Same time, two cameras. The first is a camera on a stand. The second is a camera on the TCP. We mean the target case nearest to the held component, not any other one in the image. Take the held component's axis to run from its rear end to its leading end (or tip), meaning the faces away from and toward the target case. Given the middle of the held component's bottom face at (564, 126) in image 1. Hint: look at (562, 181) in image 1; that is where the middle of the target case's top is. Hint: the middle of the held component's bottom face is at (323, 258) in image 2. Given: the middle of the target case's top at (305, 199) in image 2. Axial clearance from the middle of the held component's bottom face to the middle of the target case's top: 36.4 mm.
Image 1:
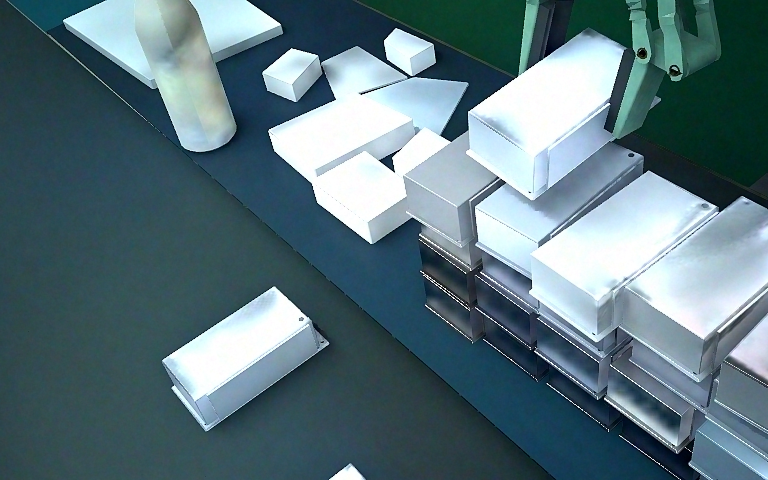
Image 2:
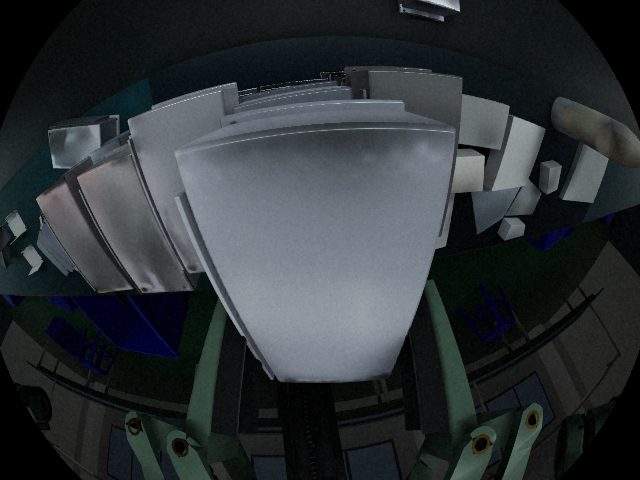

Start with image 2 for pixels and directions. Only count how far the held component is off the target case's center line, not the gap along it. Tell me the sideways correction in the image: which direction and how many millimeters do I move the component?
Left, 3.2 mm
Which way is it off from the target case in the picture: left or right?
Right
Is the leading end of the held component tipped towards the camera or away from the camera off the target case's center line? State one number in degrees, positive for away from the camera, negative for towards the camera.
4
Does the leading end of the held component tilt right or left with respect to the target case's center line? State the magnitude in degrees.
8° right
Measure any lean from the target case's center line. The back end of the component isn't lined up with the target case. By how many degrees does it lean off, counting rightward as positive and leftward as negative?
-8°
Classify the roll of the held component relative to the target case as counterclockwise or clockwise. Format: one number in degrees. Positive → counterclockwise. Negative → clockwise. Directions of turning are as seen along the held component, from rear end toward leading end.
-3
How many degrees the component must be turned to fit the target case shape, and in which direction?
3° counterclockwise
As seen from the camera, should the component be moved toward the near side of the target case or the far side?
near
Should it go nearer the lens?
Yes
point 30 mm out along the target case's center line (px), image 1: (561, 142)
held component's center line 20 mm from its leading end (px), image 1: (566, 101)
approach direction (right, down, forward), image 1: [0.15, 0.72, 0.68]
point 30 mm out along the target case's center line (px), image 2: (311, 236)
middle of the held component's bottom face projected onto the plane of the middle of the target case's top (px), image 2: (314, 209)
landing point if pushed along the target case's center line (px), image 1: (564, 173)
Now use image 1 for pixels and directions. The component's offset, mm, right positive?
1.7 mm
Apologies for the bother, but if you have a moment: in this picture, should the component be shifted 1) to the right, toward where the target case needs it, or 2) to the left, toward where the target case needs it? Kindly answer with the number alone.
2
